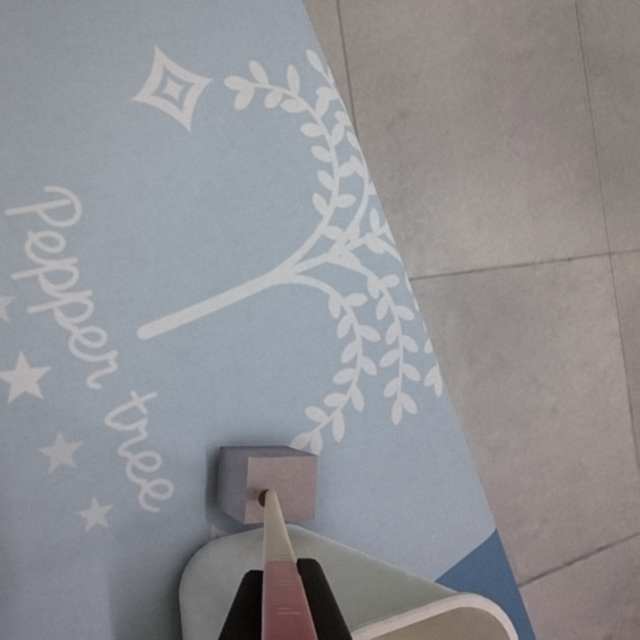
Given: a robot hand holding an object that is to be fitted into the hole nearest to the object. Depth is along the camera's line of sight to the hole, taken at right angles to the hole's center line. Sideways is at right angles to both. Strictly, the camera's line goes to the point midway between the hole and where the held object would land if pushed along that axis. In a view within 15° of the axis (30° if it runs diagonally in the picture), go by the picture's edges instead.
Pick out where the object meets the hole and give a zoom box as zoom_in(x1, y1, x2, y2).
zoom_in(240, 440, 340, 540)
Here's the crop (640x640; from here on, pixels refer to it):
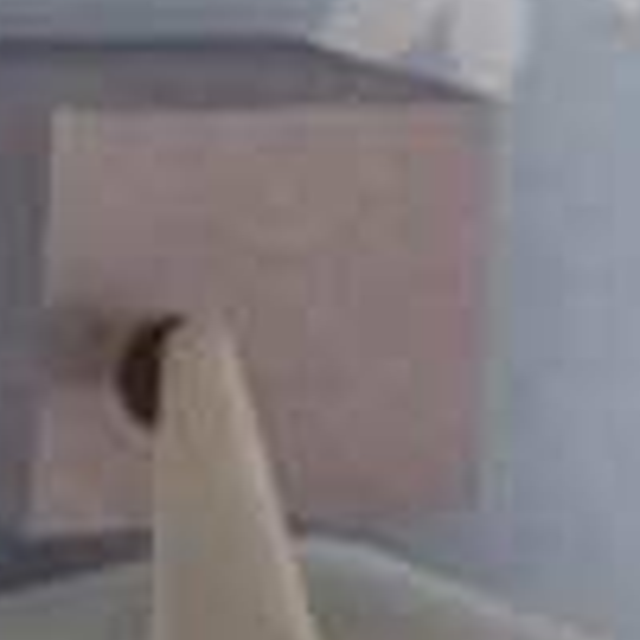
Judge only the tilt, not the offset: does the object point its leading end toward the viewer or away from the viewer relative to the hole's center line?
Away
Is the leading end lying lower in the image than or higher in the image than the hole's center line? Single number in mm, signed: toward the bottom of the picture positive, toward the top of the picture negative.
-1.7
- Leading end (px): [197, 353]
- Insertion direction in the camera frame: [-0.47, 0.04, 0.88]
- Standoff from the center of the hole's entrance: 3.8 mm
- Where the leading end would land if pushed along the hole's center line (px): [172, 341]
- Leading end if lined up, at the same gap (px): [195, 385]
